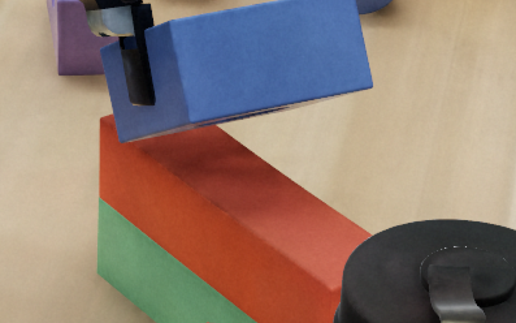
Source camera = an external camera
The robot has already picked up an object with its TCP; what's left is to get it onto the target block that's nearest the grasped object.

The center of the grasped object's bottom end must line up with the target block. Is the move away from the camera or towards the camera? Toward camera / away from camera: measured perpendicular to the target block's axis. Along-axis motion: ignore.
Towards
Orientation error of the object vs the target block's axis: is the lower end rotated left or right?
Right
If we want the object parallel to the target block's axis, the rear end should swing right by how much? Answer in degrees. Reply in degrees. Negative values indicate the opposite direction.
15
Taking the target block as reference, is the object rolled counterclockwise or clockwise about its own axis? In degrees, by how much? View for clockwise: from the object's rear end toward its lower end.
11° clockwise
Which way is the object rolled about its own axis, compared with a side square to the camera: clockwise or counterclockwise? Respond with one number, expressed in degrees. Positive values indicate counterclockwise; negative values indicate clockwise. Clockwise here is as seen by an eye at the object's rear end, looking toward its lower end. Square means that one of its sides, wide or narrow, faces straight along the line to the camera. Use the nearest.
24
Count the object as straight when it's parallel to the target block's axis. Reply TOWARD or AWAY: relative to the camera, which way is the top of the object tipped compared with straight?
AWAY
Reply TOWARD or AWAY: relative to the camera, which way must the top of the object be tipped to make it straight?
TOWARD
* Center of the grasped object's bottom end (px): (244, 116)
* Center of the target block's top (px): (248, 186)
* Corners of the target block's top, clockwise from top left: (97, 116), (174, 92), (412, 261), (331, 291)
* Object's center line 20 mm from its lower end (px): (233, 64)
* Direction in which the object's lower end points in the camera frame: [0.20, 0.98, 0.04]
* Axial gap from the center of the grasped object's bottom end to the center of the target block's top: 27.7 mm
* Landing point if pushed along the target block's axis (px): (240, 179)
